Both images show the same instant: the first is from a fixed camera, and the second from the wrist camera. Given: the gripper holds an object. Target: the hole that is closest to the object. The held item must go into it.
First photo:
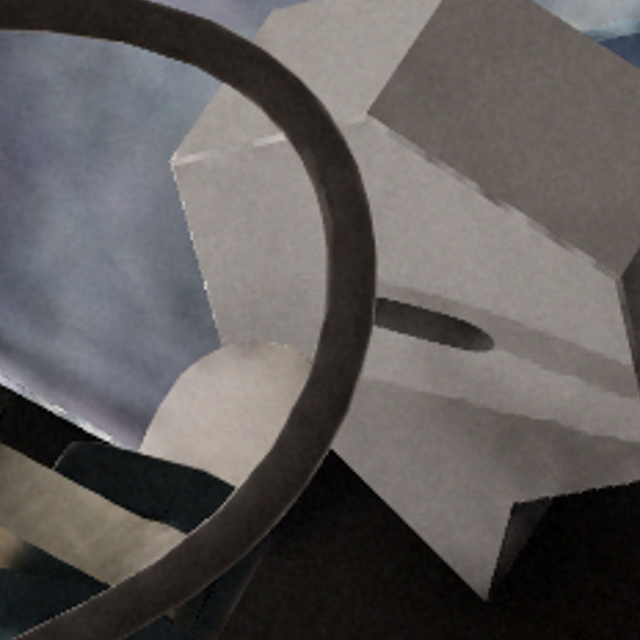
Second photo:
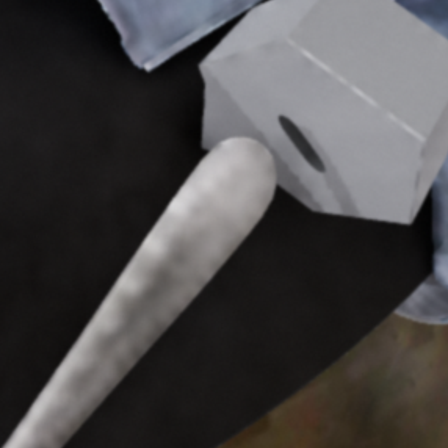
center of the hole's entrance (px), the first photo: (415, 321)
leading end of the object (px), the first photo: (279, 346)
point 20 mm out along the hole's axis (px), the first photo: (338, 439)
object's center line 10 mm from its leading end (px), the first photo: (245, 412)
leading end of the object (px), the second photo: (264, 148)
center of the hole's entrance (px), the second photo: (302, 145)
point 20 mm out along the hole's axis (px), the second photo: (262, 202)
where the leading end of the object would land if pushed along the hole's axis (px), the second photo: (291, 112)
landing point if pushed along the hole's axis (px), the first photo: (326, 274)
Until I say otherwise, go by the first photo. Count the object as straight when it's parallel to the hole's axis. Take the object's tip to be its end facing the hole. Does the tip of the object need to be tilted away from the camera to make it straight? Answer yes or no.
yes
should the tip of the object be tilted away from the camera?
yes
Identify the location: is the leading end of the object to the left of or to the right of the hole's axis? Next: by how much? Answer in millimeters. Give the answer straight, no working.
12.0 mm left
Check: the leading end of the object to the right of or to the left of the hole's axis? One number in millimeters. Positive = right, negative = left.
-12.0
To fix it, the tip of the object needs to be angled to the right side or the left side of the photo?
It needs to be angled to the right side.
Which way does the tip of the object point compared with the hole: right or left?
Left
